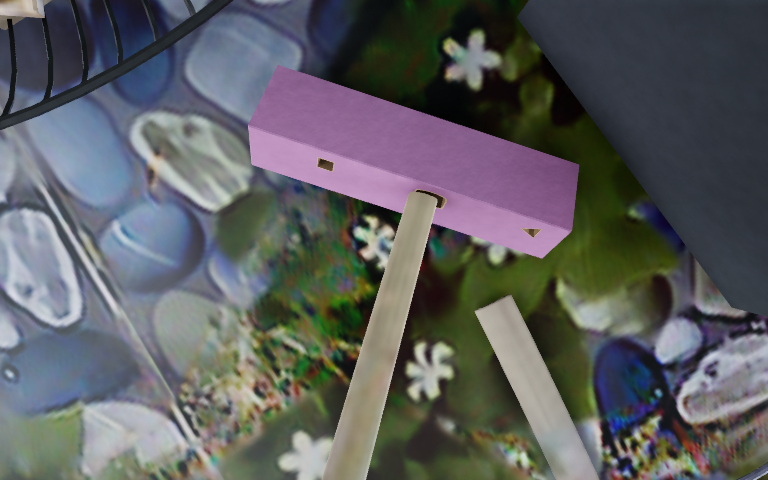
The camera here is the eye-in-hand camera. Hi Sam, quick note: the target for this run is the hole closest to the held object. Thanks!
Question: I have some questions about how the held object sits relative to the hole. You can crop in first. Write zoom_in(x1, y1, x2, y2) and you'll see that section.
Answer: zoom_in(310, 150, 480, 320)
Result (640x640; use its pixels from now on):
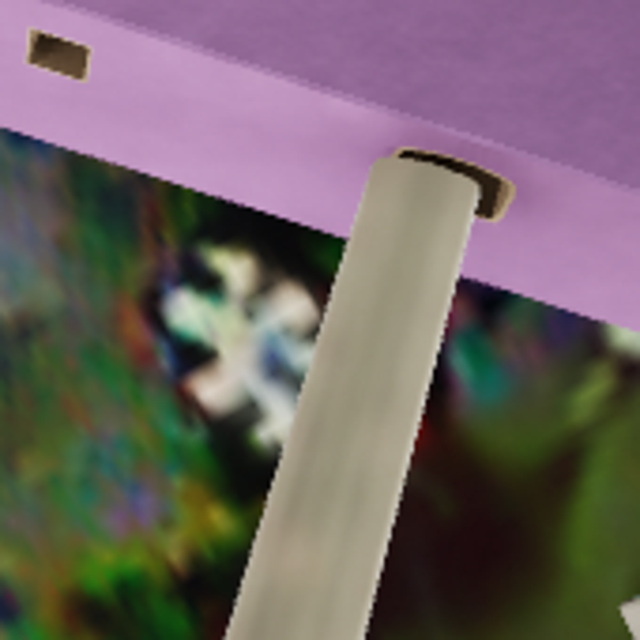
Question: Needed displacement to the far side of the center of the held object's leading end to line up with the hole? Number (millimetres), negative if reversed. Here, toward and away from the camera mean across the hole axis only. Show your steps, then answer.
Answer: Leading end at (424, 183), hole at (449, 182)
Gap along the axis ≈ 2.1 mm
Pushed straight in, it lands at (429, 164)
Its miss has a component of 12.8 px to the near side
Scale that way ≈ 6.21 px/mm
Offset = 12.8 / 6.21 = 2.1 mm
=> 2.1
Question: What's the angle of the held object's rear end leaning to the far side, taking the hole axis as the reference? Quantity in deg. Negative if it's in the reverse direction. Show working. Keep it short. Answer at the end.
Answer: Leading end at (424, 183)
30 mm back along its center line: (350, 451)
If it were straight, that would be at (341, 486)
The difference has a component of 30.3 px to the near side
At about 5.19 px/mm, that's 30.3 / 5.19 = 5.8 mm
Its rear end leans asin(5.8 / 30) = 11° that way, so its leading end points to the far side
=> -11
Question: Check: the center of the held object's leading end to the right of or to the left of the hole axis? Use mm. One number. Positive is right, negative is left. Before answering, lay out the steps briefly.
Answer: Leading end at (424, 183), hole at (449, 182)
Gap along the axis ≈ 2.1 mm
Pushed straight in, it lands at (429, 164)
Its miss has a component of 24.2 px left
Scale that way ≈ 11.32 px/mm
Offset = 24.2 / 11.32 = 2.1 mm
=> -2.1
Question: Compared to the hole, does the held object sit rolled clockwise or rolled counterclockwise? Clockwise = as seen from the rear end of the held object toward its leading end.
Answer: counterclockwise
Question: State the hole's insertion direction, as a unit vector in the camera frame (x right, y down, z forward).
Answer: [0.26, -0.85, 0.46]
